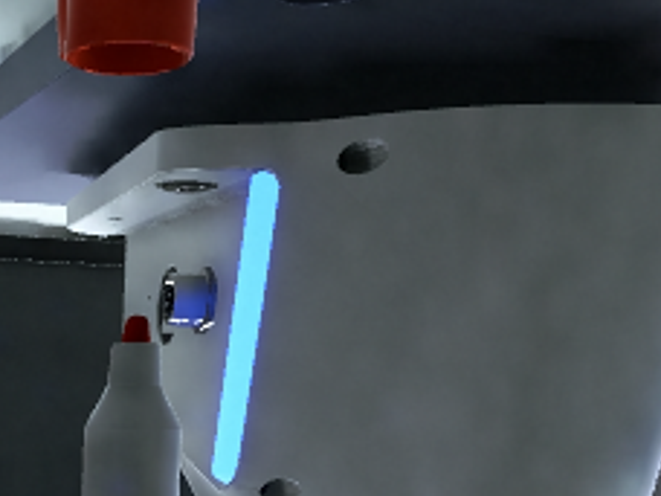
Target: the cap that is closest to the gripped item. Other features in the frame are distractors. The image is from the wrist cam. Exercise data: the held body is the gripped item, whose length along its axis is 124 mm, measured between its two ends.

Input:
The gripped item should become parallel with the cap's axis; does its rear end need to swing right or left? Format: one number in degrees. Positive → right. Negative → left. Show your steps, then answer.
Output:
Leading end at (137,315)
20 mm back along its center line: (131,455)
If it were straight, that would be at (129,454)
The difference has a component of 2.3 px right
At about 6.67 px/mm, that's 2.3 / 6.67 = 0.3 mm
Its rear end leans asin(0.3 / 20) = 1° that way, so its leading end points left
So: -1
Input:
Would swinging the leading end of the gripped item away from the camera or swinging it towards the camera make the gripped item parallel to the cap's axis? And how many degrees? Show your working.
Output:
If it were straight, the gripped item would be seen about 88° from end-on
It's seen about 84° from end-on
Its rear end leans 88 - 84 = 4° towards the camera, so its leading end points away from the camera
So: towards, 4°
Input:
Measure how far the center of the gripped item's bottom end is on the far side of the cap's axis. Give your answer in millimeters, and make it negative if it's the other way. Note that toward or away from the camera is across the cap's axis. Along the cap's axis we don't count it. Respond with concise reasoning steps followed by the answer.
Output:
Leading end at (137,315), cap at (127,58)
Gap along the axis ≈ 31.6 mm
Pushed straight in, it lands at (151,67)
Its miss has a component of 10.0 px away from the camera
Scale that way ≈ 2.04 px/mm
Offset = 10.0 / 2.04 = 4.9 mm
So: 4.9
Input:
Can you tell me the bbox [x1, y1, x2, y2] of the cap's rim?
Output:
[72, 41, 184, 72]
